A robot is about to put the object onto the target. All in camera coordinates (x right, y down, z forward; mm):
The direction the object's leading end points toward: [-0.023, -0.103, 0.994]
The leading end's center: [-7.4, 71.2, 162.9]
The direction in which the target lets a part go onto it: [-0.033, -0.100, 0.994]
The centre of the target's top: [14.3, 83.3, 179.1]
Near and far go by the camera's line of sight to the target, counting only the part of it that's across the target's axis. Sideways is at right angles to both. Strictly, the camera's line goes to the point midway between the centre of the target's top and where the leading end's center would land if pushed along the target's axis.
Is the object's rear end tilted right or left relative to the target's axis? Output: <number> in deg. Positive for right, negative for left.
-1
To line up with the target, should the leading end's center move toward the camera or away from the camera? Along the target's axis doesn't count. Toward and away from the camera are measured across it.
away
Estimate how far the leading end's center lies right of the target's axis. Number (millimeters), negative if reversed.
-21
